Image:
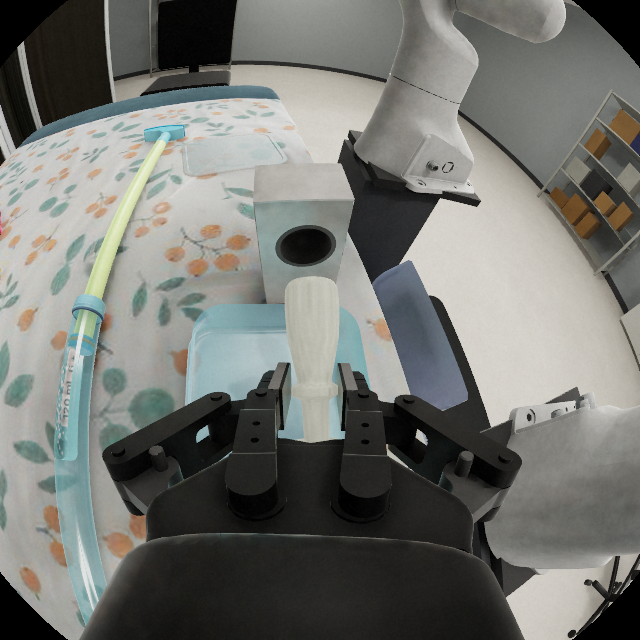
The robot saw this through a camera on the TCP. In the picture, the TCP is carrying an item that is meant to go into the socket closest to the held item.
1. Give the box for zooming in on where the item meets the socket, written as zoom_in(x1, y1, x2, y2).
zoom_in(120, 160, 480, 520)
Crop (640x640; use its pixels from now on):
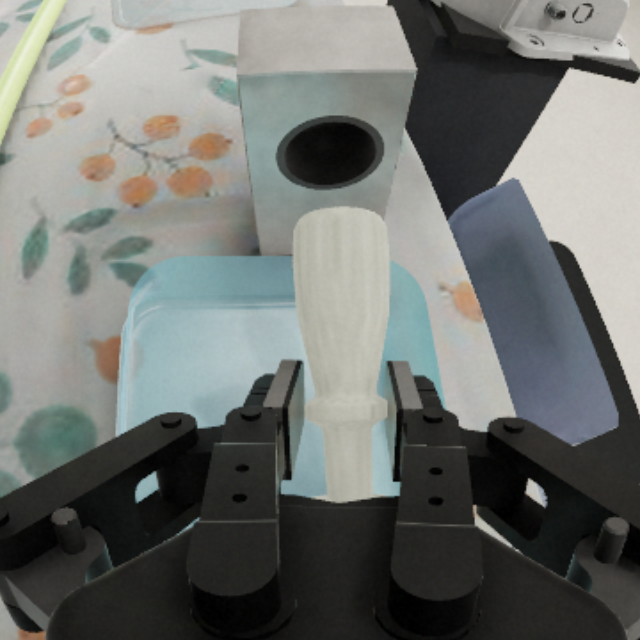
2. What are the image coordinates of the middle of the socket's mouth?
(330, 155)
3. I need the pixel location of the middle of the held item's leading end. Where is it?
(339, 219)
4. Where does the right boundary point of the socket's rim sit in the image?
(376, 149)
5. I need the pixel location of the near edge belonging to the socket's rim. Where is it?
(325, 122)
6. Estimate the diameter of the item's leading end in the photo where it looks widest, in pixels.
85
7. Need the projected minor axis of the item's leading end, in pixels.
27
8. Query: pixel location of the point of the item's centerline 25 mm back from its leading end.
(342, 295)
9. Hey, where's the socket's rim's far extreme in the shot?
(334, 184)
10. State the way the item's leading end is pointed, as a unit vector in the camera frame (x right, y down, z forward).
[-0.04, -0.98, 0.18]
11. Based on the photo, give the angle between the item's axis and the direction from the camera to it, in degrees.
71.9
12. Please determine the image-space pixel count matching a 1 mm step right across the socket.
2.8
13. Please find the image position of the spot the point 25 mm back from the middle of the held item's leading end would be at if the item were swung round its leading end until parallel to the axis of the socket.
(349, 286)
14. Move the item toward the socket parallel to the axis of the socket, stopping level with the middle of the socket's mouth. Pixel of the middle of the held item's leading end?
(330, 156)
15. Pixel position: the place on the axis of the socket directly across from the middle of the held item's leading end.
(339, 218)
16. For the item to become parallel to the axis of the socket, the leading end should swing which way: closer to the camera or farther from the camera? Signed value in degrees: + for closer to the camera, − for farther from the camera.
-17.2
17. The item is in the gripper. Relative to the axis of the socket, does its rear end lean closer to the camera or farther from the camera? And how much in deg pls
17.2° farther
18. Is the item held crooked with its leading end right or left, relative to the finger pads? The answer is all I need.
Left
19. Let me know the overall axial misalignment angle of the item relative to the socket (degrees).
18.2
